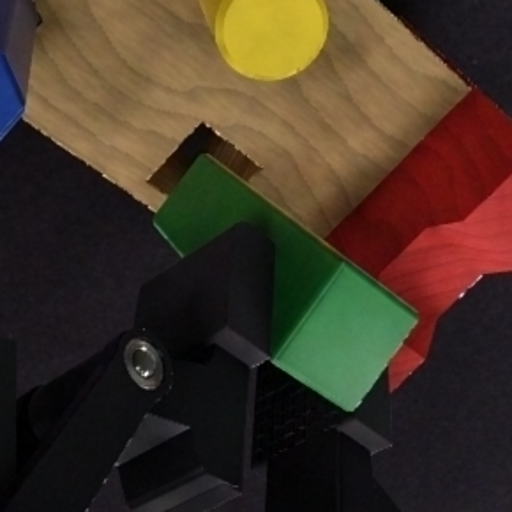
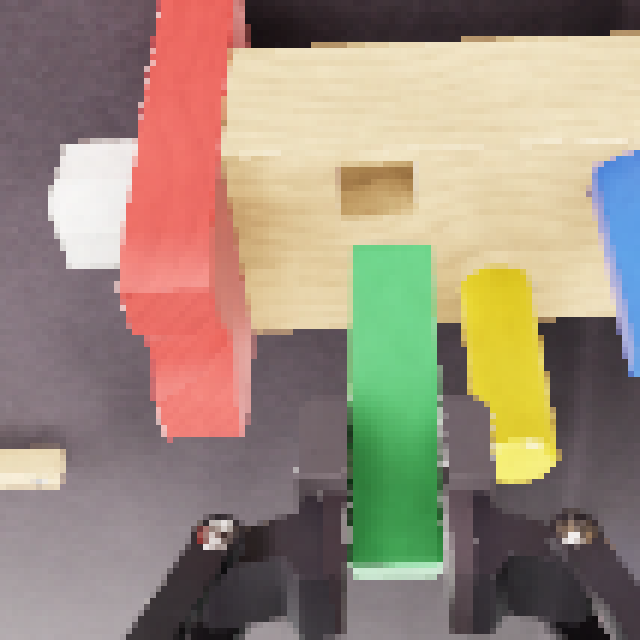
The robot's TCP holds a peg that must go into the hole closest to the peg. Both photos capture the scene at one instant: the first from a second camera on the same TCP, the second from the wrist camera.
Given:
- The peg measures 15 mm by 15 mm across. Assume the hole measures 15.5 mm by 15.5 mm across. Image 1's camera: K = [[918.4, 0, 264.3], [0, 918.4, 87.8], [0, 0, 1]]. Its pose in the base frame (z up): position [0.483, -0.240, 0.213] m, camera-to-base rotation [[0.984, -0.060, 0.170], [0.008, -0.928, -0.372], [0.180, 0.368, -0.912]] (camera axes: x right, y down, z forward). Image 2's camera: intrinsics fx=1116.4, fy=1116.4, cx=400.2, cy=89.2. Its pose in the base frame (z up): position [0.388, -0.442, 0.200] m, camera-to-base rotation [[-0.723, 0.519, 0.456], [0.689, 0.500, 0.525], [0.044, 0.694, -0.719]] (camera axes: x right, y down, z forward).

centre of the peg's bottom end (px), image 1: (207, 207)
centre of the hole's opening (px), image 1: (205, 174)
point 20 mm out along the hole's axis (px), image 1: (219, 227)
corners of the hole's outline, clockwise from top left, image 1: (201, 121), (261, 168), (208, 224), (147, 180)
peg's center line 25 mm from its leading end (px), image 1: (260, 256)
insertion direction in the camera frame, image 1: [-0.18, -0.37, 0.91]
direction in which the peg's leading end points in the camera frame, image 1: [-0.38, -0.18, 0.91]
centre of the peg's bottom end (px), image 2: (392, 257)
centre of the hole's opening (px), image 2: (376, 191)
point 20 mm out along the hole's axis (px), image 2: (379, 275)
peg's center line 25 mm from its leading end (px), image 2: (394, 392)
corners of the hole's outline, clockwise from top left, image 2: (334, 166), (416, 163), (416, 215), (339, 218)
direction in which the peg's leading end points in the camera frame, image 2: [-0.02, -0.86, 0.51]
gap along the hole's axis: 15.9 mm
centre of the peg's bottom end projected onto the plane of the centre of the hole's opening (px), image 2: (389, 192)
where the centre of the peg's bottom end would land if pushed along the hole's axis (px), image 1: (196, 166)
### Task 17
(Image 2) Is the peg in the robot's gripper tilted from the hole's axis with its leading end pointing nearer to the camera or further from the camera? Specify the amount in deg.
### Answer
16° nearer
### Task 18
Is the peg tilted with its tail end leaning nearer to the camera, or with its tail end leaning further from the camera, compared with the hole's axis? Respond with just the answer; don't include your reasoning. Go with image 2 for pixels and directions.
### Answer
further
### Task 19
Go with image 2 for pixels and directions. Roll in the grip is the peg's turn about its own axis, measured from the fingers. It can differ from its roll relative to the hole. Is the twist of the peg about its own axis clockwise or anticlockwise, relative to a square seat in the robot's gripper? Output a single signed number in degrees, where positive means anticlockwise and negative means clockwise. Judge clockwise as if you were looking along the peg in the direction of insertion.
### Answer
2
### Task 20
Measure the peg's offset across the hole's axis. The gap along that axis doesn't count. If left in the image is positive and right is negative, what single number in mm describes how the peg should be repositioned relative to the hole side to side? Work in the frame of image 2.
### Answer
+2.4 mm
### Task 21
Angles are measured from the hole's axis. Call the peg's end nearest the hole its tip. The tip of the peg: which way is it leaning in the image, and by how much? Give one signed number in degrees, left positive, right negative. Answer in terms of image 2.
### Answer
-2°
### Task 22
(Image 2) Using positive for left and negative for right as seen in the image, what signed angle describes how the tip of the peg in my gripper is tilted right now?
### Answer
-2°
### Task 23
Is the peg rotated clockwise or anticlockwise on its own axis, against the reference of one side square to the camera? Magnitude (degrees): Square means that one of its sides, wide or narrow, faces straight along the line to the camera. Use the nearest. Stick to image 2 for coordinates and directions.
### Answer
Unclear from this view: somewhere between 4° clockwise and 25° anticlockwise. A closer look or another angle would help.
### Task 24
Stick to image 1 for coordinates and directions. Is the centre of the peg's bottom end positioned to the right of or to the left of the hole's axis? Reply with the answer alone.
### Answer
left
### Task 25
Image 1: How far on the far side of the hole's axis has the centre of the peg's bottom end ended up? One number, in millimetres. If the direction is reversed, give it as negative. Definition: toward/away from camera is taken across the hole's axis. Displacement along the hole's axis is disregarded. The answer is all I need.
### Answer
-2.1
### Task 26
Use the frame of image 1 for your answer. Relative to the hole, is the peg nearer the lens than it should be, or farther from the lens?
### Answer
Nearer
